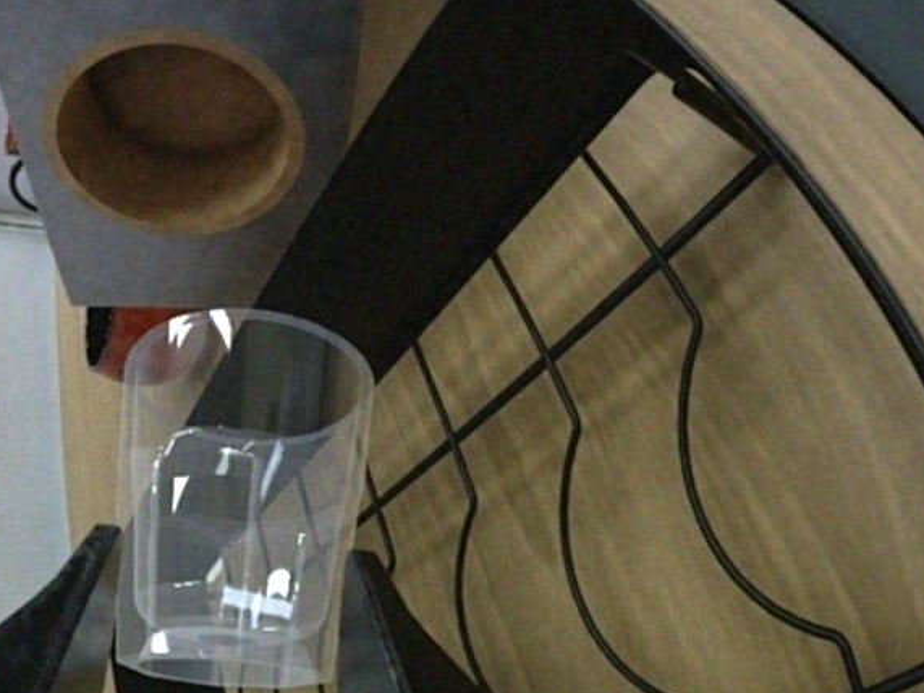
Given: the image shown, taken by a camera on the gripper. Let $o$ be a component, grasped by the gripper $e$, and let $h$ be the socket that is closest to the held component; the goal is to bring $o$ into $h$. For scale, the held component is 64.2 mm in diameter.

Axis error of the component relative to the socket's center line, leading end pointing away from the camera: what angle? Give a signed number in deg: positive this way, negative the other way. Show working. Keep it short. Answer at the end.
If it were straight, the component would be seen about 57° from end-on
It's seen about 58° from end-on
Its tail end leans 58 - 57 = 1° away from the camera, so its leading end points towards the camera
Answer: -1

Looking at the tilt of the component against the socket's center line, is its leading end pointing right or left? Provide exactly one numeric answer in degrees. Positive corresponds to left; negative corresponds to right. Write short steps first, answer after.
Leading end at [248, 387]
50 mm back along its center line: [232, 574]
If it were straight, that would be at [235, 574]
The difference has a component of 2.1 px left
At about 4.39 px/mm, that's 2.1 / 4.39 = 0.5 mm
Its tail end leans asin(0.5 / 50) = 1° that way, so its leading end points right
Answer: -1

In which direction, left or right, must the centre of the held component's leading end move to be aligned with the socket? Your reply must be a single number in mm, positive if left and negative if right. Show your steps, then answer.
Leading end at [248, 387], socket at [170, 143]
Gap along the axis ≈ 59.8 mm
Pushed straight in, it lands at [261, 226]
Its miss has a component of 102.8 px right
Scale that way ≈ 3.42 px/mm
Offset = 102.8 / 3.42 = 30.1 mm
Answer: 30.1

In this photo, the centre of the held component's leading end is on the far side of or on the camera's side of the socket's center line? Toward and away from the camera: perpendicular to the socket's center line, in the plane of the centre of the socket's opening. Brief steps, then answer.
Leading end at [248, 387], socket at [170, 143]
Gap along the axis ≈ 59.8 mm
Pushed straight in, it lands at [261, 226]
Its miss has a component of 69.9 px away from the camera
Scale that way ≈ 2.53 px/mm
Offset = 69.9 / 2.53 = 27.6 mm
Answer: far side

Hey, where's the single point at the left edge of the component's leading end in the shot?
[125, 370]
